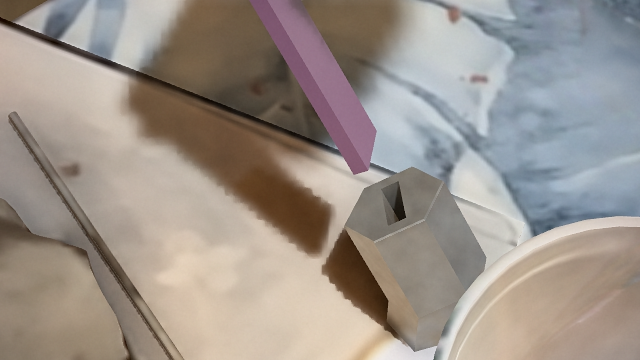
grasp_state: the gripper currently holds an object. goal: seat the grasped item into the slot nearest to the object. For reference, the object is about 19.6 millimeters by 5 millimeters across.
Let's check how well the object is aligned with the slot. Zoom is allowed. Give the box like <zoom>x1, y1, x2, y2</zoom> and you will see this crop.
<zoom>180, 10, 520, 350</zoom>
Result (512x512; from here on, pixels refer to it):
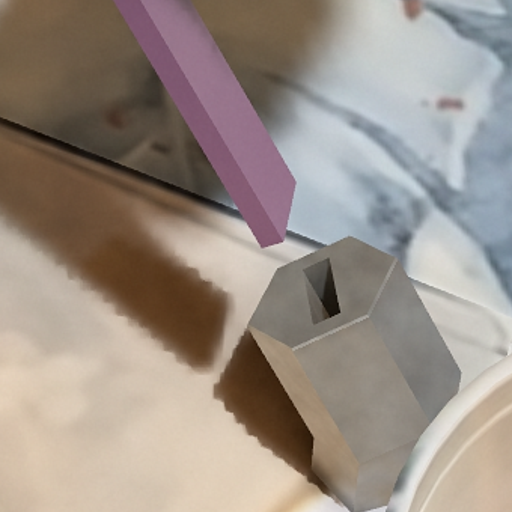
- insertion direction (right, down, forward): [0.44, 0.73, 0.53]
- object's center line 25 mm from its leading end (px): [224, 122]
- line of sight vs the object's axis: 59°
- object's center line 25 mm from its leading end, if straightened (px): [225, 122]

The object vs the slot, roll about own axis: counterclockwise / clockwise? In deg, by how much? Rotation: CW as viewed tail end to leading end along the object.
15° clockwise
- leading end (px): [279, 214]
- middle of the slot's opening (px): [321, 290]
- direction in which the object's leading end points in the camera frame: [0.44, 0.73, 0.52]
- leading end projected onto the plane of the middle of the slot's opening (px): [333, 308]

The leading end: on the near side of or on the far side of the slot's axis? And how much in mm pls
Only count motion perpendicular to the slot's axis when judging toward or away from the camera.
8.0 mm to the near side
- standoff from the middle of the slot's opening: 26.4 mm
